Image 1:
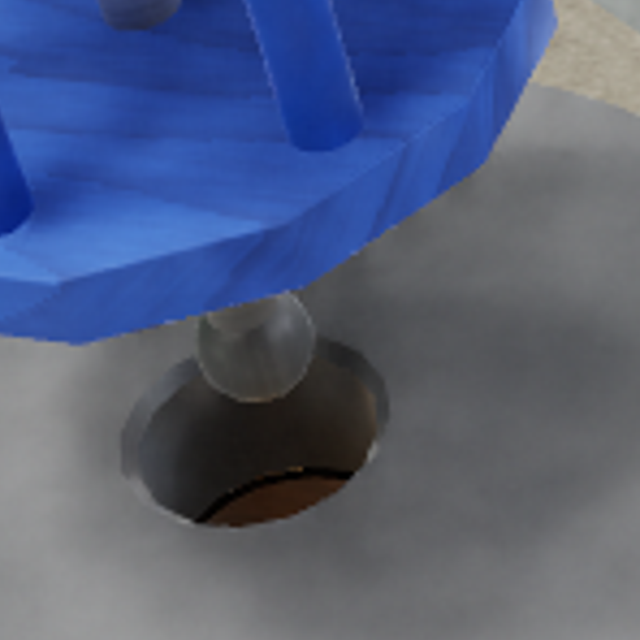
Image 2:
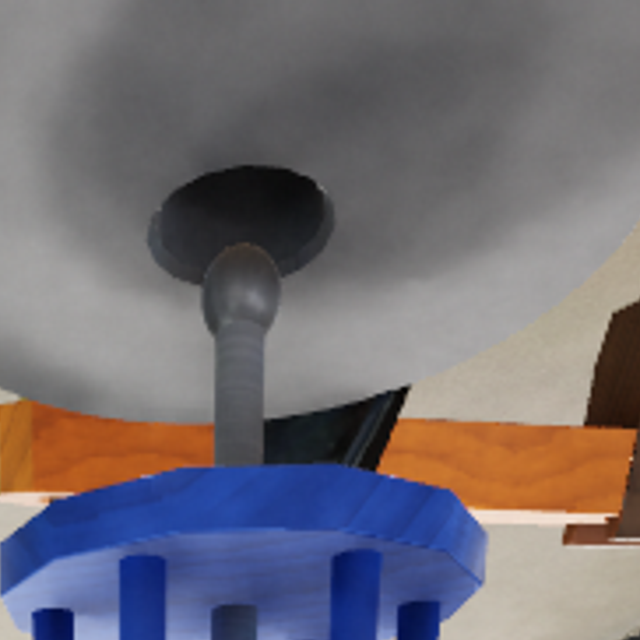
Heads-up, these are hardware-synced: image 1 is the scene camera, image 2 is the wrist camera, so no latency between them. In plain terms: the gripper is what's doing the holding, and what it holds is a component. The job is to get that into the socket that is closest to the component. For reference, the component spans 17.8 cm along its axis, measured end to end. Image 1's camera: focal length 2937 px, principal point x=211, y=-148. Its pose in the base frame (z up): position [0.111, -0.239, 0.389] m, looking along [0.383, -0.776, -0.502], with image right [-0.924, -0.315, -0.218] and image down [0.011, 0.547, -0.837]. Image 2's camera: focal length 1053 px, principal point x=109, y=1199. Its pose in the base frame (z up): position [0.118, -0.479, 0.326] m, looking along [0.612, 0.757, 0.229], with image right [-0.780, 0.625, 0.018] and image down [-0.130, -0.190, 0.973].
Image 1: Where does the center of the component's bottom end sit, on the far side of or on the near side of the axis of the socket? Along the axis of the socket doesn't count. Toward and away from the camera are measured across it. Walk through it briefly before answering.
Image 1: leading end at x=268, y=384, socket at x=253, y=427
Image 2: leading end at x=242, y=249, socket at x=240, y=231
Let g be the gap along the axis, d the offset away from image 1's camera, and s the offset to the right in image 1
s ≈ 1.8 mm
In image 1 it looks 2.4 mm out along the axis: 0.75 g + 0.66 d = 2.4
In image 2 it looks 1.3 mm out along the axis: 0.87 g - 0.24 d - 0.42 s = 1.3
Solving: g = 2.6 mm, d = 0.7 mm
Final answer: far side
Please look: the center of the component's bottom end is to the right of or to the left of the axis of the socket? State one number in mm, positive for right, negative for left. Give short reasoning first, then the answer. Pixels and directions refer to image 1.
Leading end at x=268, y=384, socket at x=253, y=427
Gap along the axis ≈ 2.5 mm
Pushed straight in, it lands at x=276, y=412
Its miss has a component of 26.0 px right
Scale that way ≈ 14.78 px/mm
Offset = 26.0 / 14.78 = 1.8 mm
Final answer: 1.8
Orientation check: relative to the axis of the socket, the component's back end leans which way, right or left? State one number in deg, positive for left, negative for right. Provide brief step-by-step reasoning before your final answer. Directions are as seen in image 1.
Leading end at x=268, y=384
20 mm back along its center line: x=192, y=156
If it were straight, that would be at x=203, y=151
The difference has a component of 12.1 px left
At about 15.65 px/mm, that's 12.1 / 15.65 = 0.8 mm
Its back end leans asin(0.8 / 20) = 2° that way, so its leading end points right
Final answer: 2
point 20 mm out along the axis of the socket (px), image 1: x=188, y=197
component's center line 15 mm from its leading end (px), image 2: x=238, y=425
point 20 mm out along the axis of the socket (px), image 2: x=238, y=458
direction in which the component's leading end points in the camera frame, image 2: [-0.01, -0.96, -0.27]
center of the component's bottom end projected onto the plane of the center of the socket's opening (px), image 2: x=242, y=218
